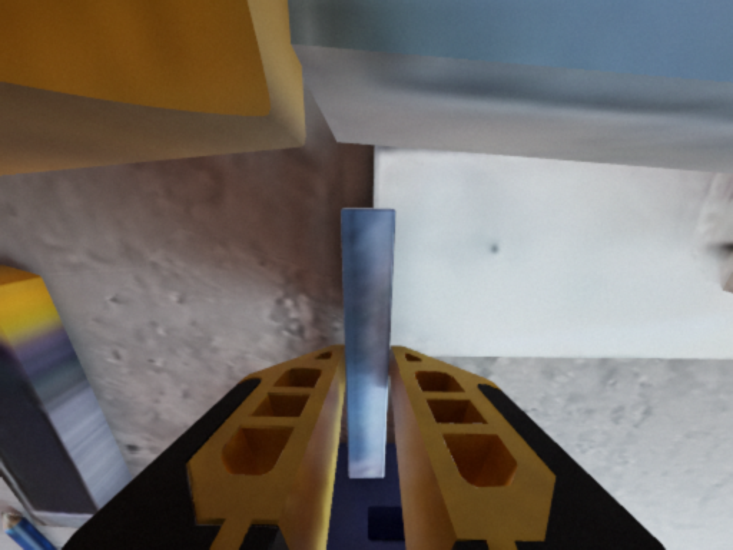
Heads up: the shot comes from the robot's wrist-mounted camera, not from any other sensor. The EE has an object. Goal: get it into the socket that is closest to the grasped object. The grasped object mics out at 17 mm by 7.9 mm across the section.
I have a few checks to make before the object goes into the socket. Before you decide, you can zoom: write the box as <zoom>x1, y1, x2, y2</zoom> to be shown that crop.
<zoom>230, 320, 460, 550</zoom>
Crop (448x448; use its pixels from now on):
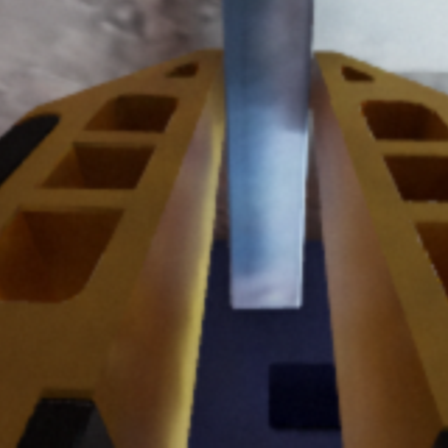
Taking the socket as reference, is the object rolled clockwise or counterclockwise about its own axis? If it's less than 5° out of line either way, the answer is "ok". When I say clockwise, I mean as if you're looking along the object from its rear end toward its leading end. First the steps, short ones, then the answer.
Across its leading end, its midline runs from [231, 291] to [299, 290]
Matched to the socket, that would run from [231, 290] to [299, 291]
So it's rolled about 1° counterclockwise
Answer: ok
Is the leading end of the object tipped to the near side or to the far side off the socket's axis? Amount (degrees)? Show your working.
If it were straight, the object would be seen about 30° from end-on
It's seen about 31° from end-on
Its rear end leans 31 - 30 = 1° to the far side, so its leading end points to the near side
Answer: near side, 1°
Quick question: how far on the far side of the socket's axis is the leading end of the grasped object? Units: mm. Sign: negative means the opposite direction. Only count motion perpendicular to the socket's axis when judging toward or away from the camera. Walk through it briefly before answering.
Leading end at [265, 291], socket at [311, 394]
Gap along the axis ≈ 19.5 mm
Pushed straight in, it lands at [265, 340]
Its miss has a component of 49.4 px to the far side
Scale that way ≈ 5.16 px/mm
Offset = 49.4 / 5.16 = 9.6 mm
Answer: 9.6
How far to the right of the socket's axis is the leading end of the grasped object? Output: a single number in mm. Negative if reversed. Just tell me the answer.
-11.9
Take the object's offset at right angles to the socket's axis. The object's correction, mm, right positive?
11.9 mm
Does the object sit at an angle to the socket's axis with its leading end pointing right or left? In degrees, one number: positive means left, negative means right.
0
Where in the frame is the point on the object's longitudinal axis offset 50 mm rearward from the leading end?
[266, 133]
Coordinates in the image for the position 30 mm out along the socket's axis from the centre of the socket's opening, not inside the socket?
[316, 313]
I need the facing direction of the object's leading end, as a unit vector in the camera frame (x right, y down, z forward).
[0.00, 0.95, 0.31]
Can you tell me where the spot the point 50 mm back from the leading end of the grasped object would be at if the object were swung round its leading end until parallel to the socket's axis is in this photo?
[265, 134]
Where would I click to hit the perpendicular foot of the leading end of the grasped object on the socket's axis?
[314, 343]
